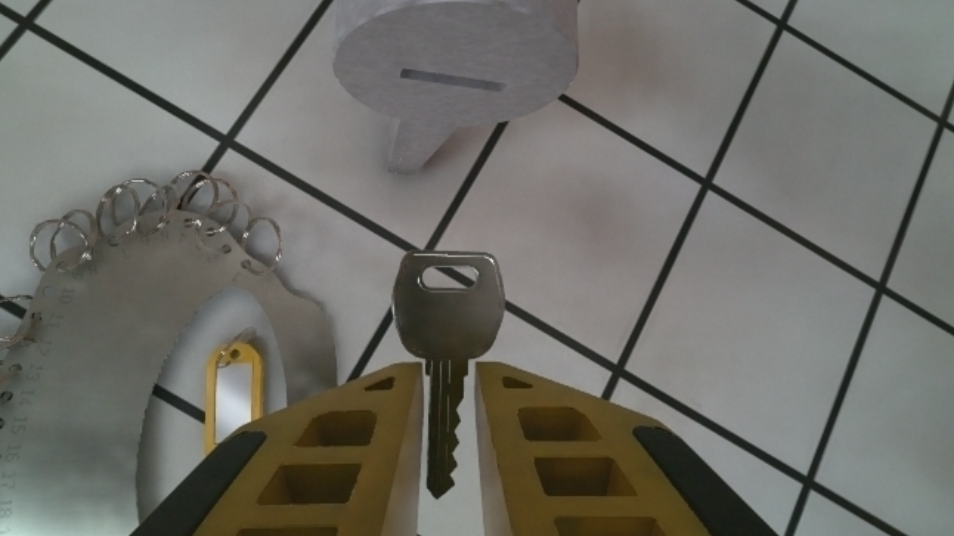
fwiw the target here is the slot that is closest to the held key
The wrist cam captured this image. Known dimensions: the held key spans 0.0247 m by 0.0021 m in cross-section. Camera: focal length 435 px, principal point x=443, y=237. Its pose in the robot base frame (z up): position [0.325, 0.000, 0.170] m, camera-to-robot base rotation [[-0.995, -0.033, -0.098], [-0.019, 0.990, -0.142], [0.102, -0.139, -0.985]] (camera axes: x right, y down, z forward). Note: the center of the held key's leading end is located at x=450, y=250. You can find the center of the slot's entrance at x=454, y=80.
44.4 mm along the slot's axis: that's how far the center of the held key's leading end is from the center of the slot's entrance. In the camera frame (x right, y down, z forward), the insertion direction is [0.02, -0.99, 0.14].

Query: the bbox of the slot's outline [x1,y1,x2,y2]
[399, 68, 508, 92]

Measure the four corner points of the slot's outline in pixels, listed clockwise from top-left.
x=402, y=68, x=508, y=83, x=501, y=92, x=399, y=77

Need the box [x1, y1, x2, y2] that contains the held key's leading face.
[403, 249, 496, 252]

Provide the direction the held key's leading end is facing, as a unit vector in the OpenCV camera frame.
[0.03, -1.00, 0.06]

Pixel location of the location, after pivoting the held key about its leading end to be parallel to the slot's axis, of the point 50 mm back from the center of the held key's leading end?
x=446, y=496

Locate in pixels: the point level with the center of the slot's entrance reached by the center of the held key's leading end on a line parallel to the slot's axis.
x=453, y=61

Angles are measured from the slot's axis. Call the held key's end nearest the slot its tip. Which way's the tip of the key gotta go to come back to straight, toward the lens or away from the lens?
Away

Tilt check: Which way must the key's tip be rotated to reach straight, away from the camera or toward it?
The tip must be rotated 5° away from the camera.

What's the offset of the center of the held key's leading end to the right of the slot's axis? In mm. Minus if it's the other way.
-0.3

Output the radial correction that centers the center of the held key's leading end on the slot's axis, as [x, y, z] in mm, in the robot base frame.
[-1.3, 0.0, -8.8]

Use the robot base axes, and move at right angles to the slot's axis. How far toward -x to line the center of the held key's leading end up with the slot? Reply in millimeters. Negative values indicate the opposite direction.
1.3

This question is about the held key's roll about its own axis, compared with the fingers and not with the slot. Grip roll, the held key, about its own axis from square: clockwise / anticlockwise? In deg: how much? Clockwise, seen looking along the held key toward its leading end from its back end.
clockwise, 6 degrees

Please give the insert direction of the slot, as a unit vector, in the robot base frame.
[0.00, -1.00, 0.00]

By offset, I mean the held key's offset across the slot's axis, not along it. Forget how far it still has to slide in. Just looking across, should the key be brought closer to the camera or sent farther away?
farther away

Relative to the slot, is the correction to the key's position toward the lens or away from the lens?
Away from the lens

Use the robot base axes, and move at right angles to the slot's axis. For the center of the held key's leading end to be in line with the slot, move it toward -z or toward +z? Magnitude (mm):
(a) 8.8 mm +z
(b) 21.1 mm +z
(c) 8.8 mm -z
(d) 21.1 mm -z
c

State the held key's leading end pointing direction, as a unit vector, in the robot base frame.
[0.00, -1.00, 0.08]

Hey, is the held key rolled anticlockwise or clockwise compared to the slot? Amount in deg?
anticlockwise, 9 degrees

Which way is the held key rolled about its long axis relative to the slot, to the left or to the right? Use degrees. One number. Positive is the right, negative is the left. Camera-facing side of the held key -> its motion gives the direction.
-9
